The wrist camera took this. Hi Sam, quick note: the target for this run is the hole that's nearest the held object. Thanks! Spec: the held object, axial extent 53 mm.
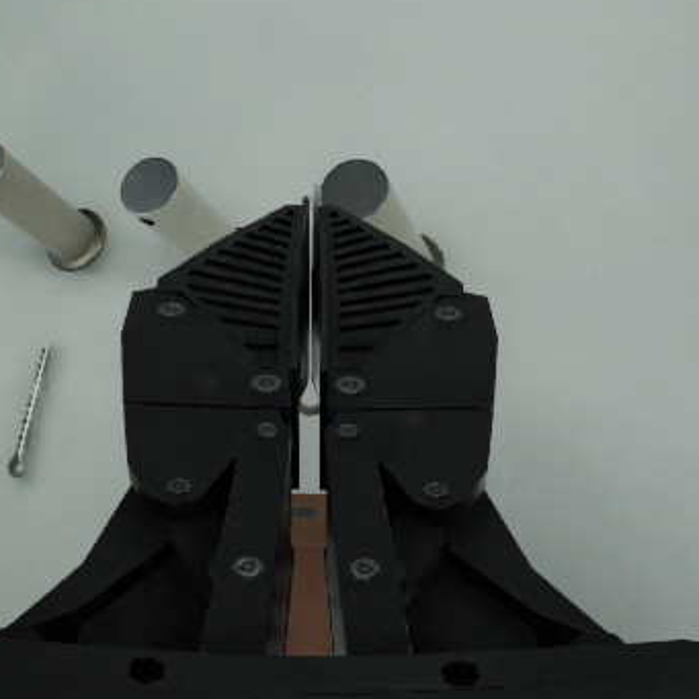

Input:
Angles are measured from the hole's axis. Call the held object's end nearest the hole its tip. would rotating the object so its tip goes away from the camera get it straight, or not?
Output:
yes

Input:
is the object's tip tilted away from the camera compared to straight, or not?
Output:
no

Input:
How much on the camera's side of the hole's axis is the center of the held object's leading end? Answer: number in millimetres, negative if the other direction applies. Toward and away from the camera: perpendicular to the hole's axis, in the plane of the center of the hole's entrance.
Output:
0.5

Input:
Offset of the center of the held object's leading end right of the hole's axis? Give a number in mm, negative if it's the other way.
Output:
2.9

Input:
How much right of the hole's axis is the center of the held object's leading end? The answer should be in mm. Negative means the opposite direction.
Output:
2.9

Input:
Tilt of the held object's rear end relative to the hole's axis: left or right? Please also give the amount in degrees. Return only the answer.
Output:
0 degrees
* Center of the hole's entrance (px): (297, 511)
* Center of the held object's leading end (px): (310, 415)
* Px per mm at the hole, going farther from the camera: 1.7
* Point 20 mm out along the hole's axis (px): (297, 434)
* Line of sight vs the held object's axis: 75 degrees
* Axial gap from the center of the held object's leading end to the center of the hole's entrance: 24.8 mm
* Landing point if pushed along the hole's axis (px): (310, 512)
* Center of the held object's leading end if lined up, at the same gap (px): (297, 414)
